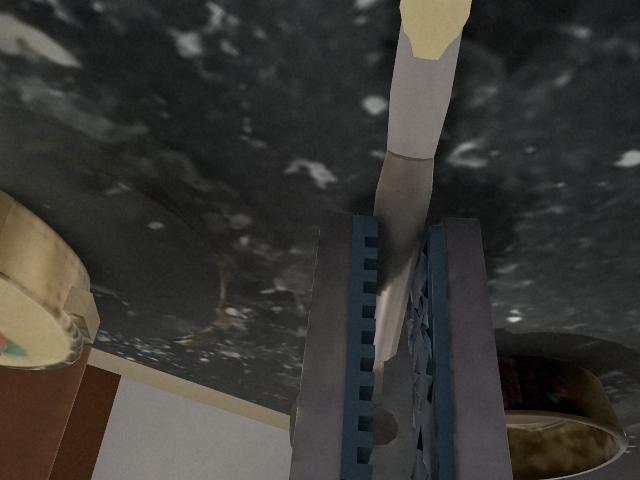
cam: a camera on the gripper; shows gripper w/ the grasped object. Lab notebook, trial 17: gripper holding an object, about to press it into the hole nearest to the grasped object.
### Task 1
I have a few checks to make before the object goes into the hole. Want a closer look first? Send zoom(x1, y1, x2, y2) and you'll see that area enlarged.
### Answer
zoom(290, 310, 450, 470)
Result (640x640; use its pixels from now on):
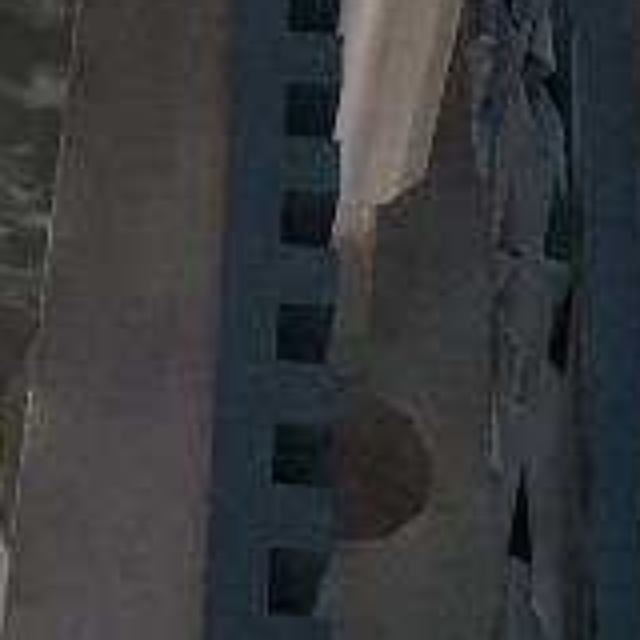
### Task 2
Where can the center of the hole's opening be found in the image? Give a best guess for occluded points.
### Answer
(350, 464)
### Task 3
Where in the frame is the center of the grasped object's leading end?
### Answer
(322, 320)
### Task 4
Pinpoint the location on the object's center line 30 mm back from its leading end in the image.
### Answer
(363, 75)
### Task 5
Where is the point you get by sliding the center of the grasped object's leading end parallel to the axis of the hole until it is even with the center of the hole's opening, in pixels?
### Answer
(317, 340)
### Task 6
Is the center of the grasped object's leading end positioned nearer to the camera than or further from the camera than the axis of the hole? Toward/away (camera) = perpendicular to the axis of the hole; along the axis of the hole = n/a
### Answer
further
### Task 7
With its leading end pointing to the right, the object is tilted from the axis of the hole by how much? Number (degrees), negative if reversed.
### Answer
2
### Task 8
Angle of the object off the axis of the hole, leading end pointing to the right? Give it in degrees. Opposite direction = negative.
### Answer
2
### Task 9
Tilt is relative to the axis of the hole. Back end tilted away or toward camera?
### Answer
away
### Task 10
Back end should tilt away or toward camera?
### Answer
toward
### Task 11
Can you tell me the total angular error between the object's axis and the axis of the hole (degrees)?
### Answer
5 degrees
